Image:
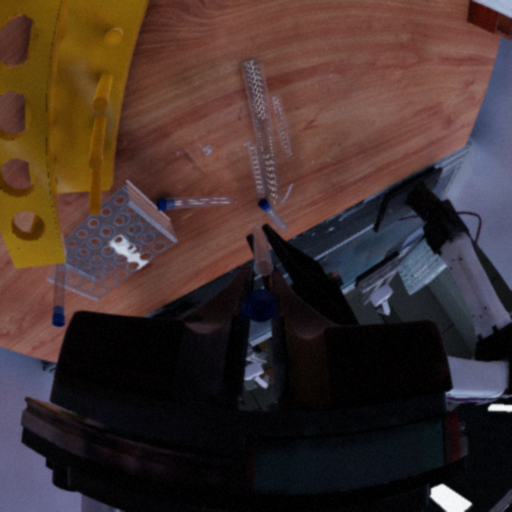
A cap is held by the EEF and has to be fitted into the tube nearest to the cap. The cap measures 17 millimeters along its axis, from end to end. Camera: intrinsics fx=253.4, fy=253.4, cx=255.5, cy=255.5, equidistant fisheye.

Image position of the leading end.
(260, 296)

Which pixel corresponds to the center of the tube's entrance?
(263, 267)

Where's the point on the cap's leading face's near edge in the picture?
(260, 287)

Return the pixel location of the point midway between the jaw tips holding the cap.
(261, 267)

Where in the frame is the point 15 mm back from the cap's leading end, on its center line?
(260, 309)

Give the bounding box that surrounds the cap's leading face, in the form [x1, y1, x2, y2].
[250, 287, 271, 305]

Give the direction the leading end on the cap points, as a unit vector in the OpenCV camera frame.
[0.04, -0.26, 0.96]

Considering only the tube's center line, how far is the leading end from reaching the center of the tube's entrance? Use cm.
2.88 cm

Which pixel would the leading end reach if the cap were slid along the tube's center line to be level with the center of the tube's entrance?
(258, 270)

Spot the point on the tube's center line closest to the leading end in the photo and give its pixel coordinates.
(266, 293)

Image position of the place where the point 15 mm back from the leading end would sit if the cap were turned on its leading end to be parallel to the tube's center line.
(262, 314)

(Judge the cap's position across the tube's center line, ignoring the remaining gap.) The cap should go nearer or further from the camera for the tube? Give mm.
Nearer, 2.0 mm.

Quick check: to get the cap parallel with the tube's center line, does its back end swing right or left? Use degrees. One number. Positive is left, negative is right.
-3.0

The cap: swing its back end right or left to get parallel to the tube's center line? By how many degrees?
Right, 3.0°

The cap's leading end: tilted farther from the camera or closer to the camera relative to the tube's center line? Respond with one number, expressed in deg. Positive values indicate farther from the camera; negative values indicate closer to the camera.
10.6

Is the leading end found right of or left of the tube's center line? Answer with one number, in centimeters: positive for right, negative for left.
-0.31
